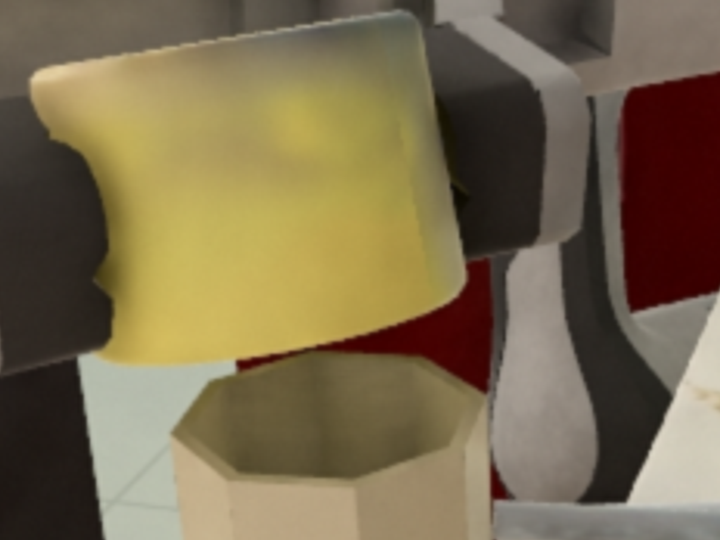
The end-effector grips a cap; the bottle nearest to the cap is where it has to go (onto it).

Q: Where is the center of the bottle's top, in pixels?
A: x=332, y=414
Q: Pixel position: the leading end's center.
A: x=282, y=321
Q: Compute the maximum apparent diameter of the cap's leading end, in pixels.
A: 381
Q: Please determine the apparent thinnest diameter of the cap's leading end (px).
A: 61
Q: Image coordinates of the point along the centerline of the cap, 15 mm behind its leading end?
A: x=248, y=154
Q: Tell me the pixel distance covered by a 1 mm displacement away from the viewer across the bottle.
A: 4.9
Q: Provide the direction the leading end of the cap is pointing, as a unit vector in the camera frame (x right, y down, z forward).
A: [0.15, 0.96, 0.25]
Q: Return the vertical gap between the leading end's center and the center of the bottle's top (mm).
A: 7.5
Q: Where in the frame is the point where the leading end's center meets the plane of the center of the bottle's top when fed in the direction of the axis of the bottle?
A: x=289, y=397
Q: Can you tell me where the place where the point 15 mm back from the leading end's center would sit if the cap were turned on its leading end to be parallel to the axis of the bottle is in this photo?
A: x=268, y=160
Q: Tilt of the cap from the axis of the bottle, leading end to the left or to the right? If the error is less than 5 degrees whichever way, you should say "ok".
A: right
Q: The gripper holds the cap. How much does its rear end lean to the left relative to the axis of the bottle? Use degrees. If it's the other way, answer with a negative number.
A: 6
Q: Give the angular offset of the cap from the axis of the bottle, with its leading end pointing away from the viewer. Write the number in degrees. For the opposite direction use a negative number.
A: -14
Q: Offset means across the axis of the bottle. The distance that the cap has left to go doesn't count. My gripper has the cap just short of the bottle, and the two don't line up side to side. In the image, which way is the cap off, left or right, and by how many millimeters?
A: Left, 3.7 mm
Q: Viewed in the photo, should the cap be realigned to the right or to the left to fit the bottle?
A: Right
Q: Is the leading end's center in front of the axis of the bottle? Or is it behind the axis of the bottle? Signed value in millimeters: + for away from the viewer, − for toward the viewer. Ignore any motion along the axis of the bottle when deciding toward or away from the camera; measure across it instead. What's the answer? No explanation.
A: 4.2
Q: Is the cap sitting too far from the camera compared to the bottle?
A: Yes
